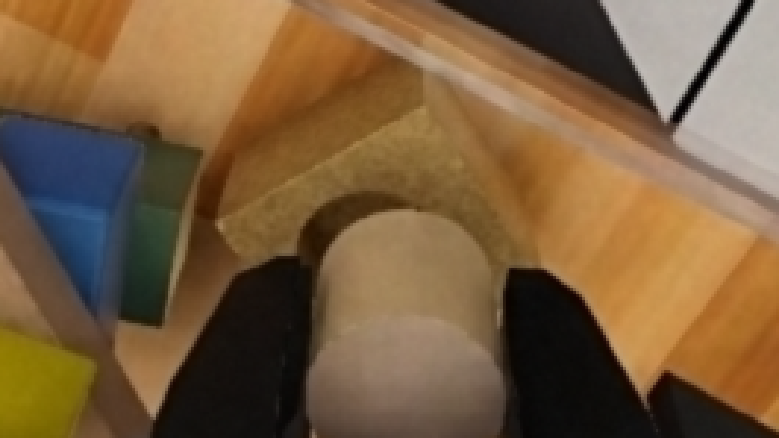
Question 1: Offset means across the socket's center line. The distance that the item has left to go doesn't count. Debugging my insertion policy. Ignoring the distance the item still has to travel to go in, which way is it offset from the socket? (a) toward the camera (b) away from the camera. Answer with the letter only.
a

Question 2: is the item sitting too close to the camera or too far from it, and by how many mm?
too close to the camera, 14.1 mm

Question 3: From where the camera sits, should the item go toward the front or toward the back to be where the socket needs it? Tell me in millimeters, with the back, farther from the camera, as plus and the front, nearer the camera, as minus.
+14.1 mm

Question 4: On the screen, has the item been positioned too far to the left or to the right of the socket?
It has been positioned too far to the right.
